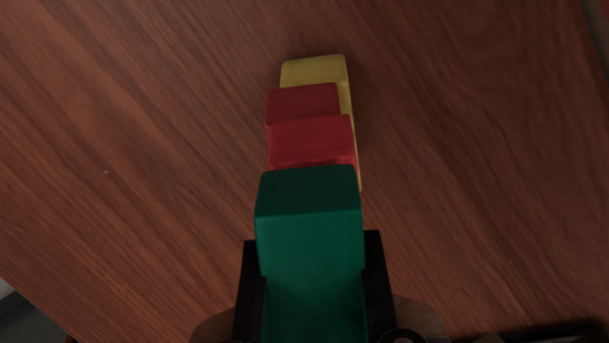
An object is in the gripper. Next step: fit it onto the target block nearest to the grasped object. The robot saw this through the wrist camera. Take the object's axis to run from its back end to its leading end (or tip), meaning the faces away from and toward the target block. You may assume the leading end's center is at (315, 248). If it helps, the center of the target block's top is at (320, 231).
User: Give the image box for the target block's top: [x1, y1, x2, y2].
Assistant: [265, 156, 368, 295]

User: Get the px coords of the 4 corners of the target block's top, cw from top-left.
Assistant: (265, 165), (357, 156), (368, 289), (288, 295)

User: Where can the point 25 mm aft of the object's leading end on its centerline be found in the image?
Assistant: (317, 298)

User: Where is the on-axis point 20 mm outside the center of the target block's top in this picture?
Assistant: (322, 275)

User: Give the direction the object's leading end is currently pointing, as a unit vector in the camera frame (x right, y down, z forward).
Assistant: [0.00, -0.34, 0.94]

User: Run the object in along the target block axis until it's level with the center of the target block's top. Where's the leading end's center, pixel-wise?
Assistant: (315, 227)

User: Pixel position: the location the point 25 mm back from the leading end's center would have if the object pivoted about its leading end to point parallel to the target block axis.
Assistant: (317, 310)

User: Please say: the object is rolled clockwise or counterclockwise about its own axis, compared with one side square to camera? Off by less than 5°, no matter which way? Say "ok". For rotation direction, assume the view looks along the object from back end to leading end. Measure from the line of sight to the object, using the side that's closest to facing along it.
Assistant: ok

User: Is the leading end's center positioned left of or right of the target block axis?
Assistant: left

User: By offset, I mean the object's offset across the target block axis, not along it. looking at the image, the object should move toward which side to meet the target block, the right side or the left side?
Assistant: the right side

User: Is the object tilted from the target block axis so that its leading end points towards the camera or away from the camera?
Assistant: away

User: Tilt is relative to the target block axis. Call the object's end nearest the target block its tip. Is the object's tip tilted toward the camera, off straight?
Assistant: No.

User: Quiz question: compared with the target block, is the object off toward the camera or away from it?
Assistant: Toward it

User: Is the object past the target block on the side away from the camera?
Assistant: No
